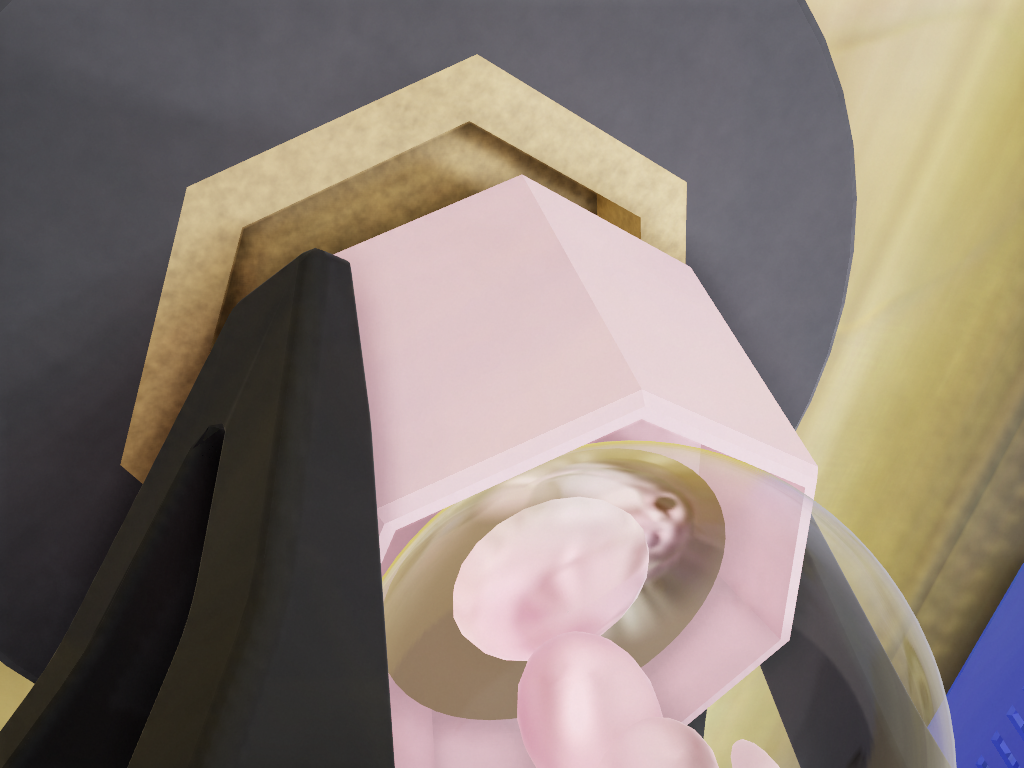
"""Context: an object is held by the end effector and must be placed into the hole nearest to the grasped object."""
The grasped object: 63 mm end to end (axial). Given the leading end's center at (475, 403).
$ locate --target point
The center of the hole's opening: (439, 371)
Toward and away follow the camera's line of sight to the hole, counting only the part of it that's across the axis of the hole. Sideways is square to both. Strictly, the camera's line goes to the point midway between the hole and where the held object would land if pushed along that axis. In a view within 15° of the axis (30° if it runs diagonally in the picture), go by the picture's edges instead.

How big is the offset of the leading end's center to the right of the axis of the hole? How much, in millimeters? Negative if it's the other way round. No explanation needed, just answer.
+1.0
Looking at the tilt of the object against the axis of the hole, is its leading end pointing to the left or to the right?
right
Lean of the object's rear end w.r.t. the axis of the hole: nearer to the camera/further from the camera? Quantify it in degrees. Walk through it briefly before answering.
If it were straight, the object would be seen about 38° from end-on
It's seen about 41° from end-on
Its rear end leans 41 - 38 = 3° further from the camera, so its leading end points nearer to the camera
=> 3° further
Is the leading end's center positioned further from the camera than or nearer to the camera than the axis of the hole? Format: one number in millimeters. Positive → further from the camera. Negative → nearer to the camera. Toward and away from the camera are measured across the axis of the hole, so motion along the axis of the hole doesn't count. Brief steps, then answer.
Leading end at (475, 403), hole at (439, 371)
Gap along the axis ≈ 4.5 mm
Pushed straight in, it lands at (459, 381)
Its miss has a component of 19.8 px further from the camera
Scale that way ≈ 7.77 px/mm
Offset = 19.8 / 7.77 = 2.5 mm
=> +2.5
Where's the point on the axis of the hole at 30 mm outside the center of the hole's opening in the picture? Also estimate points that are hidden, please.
(567, 545)
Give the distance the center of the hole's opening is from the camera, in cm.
11.4 cm
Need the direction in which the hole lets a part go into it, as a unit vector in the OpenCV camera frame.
[-0.40, -0.48, 0.78]
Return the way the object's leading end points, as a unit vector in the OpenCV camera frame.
[-0.33, -0.57, 0.76]
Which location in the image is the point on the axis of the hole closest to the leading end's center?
(455, 392)
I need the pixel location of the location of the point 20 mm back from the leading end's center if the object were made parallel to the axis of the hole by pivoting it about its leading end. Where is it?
(560, 516)
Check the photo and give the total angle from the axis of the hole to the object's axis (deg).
6
